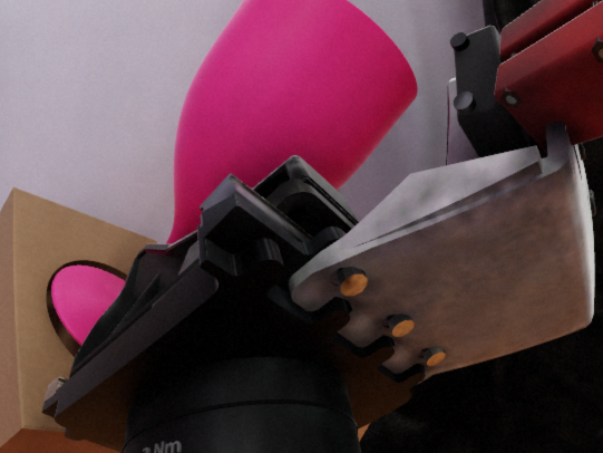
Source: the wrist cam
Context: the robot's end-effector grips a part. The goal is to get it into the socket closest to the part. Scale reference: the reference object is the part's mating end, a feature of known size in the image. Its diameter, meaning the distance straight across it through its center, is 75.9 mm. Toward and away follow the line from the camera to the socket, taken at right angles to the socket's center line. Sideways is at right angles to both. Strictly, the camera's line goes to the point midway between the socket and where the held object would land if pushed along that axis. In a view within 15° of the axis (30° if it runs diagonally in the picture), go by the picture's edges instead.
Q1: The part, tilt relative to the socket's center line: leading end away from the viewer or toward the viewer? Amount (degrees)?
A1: Toward, 9°
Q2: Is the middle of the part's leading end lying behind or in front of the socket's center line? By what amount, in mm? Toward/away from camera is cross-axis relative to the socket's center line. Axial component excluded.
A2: In front, 7 mm
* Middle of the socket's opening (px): [115, 319]
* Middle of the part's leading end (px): [118, 320]
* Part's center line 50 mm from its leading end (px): [179, 244]
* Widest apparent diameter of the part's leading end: 152 px
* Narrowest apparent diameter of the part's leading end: 77 px
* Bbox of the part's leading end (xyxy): [50, 268, 178, 381]
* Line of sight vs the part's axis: 60°
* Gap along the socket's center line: 6 mm
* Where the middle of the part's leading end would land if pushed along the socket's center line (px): [111, 326]
